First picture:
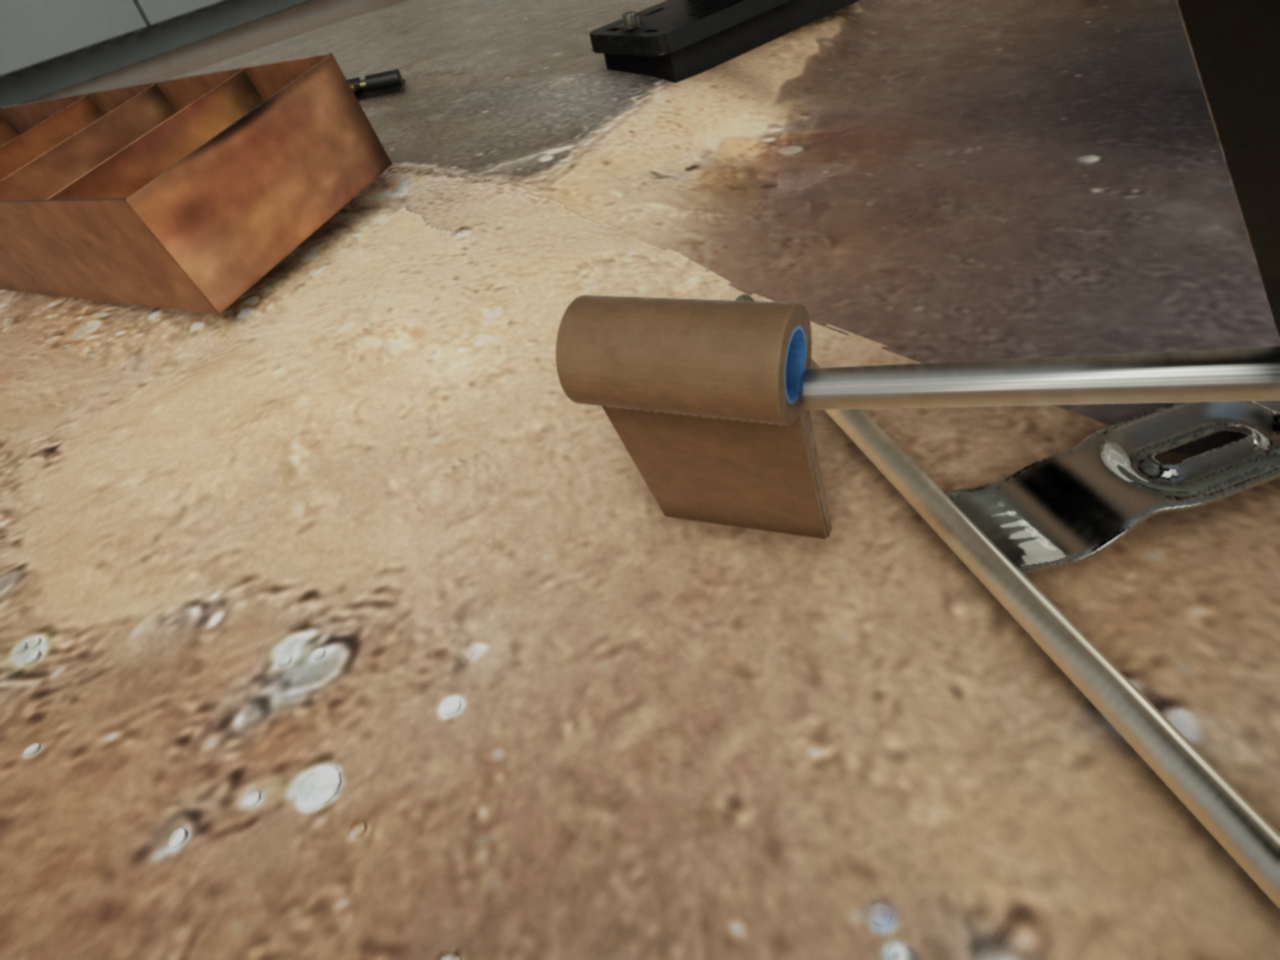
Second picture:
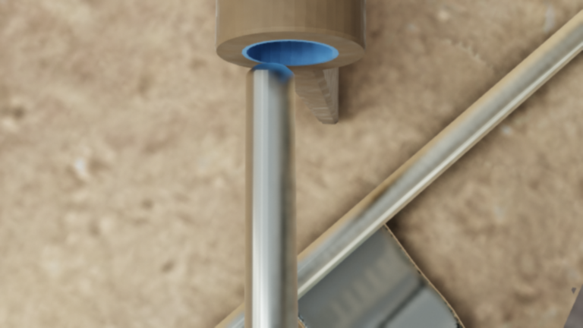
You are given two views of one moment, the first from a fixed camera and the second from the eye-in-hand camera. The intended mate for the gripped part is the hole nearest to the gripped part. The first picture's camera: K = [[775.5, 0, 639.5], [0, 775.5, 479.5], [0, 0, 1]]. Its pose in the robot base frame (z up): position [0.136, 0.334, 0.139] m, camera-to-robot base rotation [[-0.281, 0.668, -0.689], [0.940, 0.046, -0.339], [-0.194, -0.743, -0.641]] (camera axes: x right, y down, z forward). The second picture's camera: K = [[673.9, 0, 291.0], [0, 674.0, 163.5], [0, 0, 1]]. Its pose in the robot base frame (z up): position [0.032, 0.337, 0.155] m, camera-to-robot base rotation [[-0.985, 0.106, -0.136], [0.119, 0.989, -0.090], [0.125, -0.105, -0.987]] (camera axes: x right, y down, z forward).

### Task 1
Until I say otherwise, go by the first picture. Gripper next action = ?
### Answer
Tilt the gripped part's back end 6° toward the bottom of the picture and 4° further from the camera, pivoting on its leading end. Move the gripped part 4.3 mm toward the top of the picture. Then push it straight in.
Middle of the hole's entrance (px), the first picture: (795, 365)
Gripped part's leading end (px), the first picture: (802, 389)
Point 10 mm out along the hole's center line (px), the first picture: (851, 369)
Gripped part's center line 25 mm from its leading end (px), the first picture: (948, 384)
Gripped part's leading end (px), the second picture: (270, 69)
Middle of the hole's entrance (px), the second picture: (290, 53)
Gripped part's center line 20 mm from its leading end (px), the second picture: (270, 200)
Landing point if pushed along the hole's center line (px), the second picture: (270, 59)
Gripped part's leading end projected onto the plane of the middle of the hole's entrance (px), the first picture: (793, 388)
